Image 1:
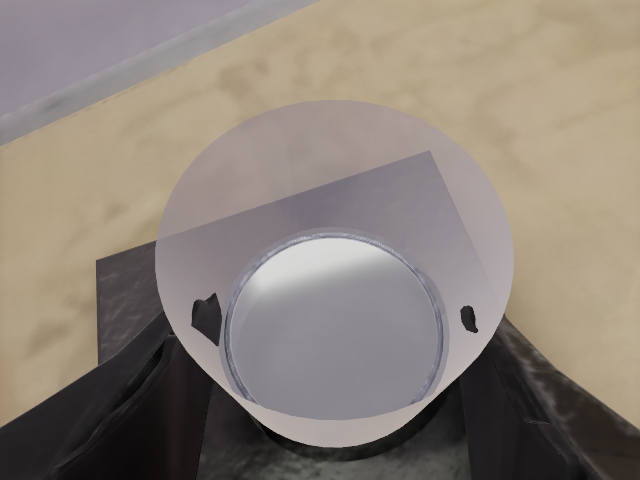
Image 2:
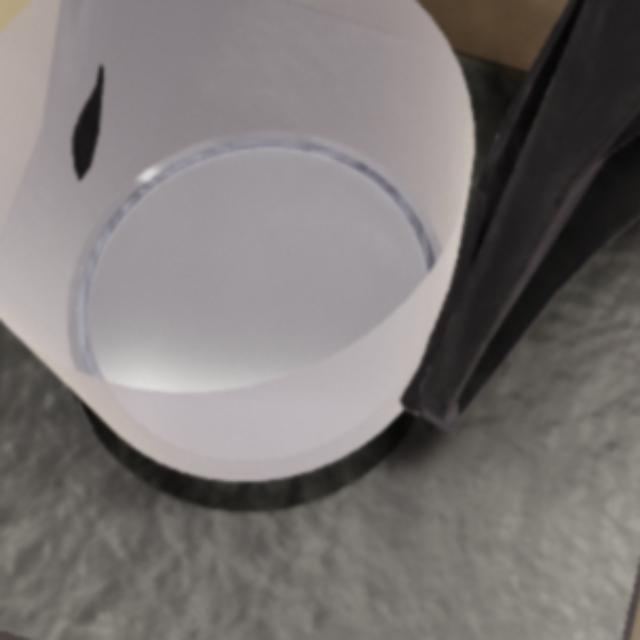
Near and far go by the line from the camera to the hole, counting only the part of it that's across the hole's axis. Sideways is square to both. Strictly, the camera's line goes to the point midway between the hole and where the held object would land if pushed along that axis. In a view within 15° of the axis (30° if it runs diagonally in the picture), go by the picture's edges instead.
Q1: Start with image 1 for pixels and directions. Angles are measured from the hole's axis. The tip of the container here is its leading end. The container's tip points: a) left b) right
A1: a
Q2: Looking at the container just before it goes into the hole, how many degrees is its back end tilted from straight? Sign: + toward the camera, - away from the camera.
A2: +11°
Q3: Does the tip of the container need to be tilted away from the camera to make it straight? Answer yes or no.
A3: no
